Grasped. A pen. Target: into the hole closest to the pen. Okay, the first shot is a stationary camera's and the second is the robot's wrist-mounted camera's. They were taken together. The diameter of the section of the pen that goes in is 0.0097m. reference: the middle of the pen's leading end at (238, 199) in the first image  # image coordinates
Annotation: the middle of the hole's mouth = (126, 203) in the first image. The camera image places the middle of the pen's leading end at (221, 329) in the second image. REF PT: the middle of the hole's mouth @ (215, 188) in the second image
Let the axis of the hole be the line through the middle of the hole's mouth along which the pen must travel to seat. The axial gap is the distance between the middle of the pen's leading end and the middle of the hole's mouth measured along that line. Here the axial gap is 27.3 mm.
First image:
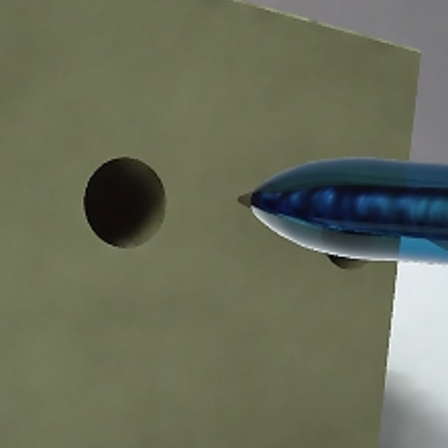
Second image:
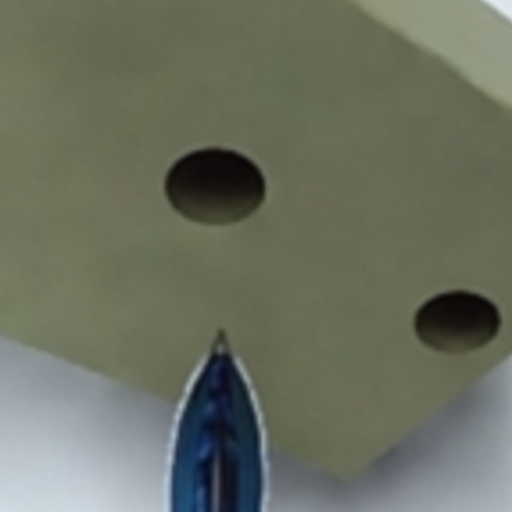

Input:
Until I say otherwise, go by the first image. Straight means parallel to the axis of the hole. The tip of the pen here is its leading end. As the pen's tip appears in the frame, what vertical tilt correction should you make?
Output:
Tip tilted down
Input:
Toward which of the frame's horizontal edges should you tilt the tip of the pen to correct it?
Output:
Toward the bottom edge
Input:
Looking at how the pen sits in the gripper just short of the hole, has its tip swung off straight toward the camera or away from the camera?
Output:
Its tip has swung 2° toward the camera.
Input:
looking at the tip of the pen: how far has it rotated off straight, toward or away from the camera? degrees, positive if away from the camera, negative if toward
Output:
-2°
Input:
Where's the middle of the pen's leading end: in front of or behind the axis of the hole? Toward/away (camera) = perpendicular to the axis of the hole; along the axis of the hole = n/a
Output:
Behind
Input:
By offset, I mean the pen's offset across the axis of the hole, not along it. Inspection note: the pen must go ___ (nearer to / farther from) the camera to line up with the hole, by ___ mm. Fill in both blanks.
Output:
Nearer to, 2 mm
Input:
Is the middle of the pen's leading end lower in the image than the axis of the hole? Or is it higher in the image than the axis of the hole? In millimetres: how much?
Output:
0 mm
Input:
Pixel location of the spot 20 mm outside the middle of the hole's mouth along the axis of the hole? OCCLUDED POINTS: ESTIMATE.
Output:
(195, 203)
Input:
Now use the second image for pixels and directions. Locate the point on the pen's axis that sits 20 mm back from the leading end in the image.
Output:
(217, 473)
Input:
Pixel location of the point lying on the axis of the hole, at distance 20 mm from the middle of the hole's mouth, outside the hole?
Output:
(209, 285)
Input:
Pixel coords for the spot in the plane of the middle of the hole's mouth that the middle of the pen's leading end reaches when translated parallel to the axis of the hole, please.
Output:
(227, 189)
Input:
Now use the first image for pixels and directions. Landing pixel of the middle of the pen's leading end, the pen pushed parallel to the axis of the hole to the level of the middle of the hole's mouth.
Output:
(136, 199)
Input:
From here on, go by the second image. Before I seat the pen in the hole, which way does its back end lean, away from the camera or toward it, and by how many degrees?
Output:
Away from the camera, by 3 degrees.
